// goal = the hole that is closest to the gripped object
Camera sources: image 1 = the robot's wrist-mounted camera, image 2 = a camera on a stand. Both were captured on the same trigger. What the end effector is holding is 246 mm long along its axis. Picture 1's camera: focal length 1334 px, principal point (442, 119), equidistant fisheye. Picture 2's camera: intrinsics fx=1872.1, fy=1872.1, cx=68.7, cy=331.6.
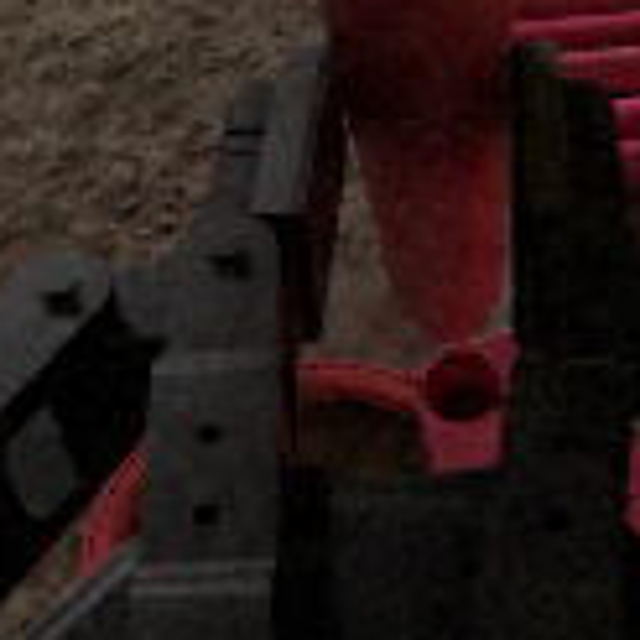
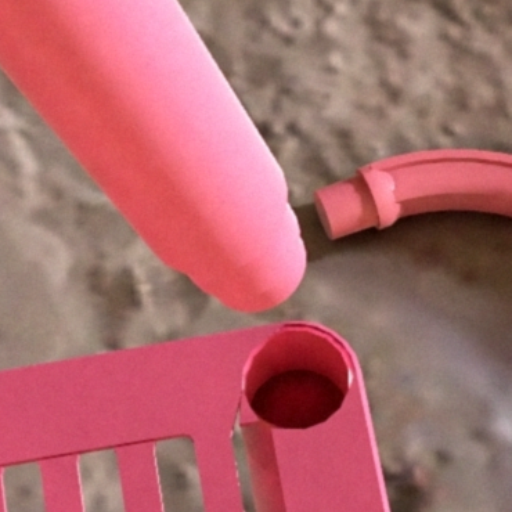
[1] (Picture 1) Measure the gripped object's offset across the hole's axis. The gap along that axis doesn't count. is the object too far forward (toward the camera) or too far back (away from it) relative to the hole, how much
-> too far forward, 5.1 mm
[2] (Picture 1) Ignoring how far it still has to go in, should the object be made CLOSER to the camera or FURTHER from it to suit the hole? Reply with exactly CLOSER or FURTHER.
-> FURTHER
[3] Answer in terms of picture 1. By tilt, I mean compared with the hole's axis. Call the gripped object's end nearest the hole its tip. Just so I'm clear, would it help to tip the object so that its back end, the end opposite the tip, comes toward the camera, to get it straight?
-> No
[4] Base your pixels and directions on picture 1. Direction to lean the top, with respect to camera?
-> Away from the camera.
